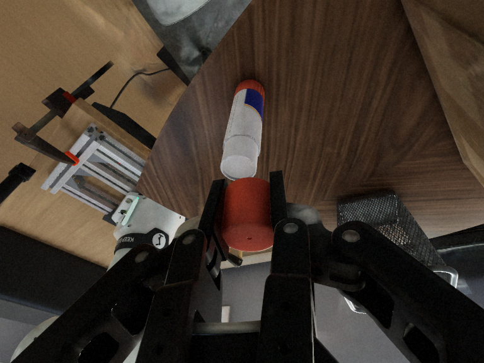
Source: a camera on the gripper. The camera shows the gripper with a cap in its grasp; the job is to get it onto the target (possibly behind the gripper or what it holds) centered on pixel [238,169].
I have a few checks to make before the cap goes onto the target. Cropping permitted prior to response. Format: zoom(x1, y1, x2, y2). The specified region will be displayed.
zoom(150, 90, 310, 250)
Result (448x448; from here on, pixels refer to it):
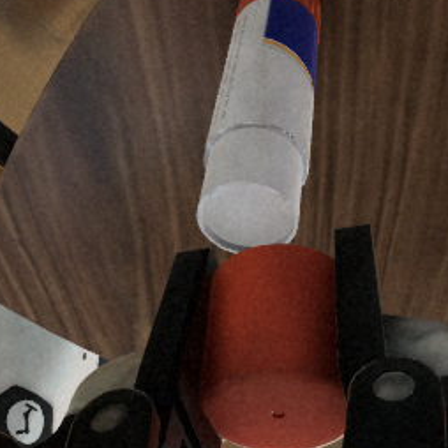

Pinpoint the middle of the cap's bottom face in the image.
(281, 292)

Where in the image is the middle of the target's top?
(247, 220)

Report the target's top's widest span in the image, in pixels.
102 px

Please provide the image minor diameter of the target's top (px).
72 px

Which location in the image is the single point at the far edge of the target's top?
(244, 255)

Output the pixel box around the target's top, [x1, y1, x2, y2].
[196, 182, 297, 255]

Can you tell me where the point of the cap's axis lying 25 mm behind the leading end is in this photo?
(278, 410)

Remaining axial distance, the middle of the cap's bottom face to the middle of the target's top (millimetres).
27.8 mm

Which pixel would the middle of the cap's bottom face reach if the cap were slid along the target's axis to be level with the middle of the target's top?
(290, 193)

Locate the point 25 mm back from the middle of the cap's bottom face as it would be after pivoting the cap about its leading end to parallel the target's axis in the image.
(270, 411)

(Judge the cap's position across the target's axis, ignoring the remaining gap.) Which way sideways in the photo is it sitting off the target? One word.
right

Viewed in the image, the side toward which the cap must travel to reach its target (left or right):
Left

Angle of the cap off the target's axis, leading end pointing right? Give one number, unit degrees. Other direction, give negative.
-3

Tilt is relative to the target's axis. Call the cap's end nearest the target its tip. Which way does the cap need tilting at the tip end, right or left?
Right

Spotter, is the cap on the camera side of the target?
Yes

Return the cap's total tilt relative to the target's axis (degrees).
3°
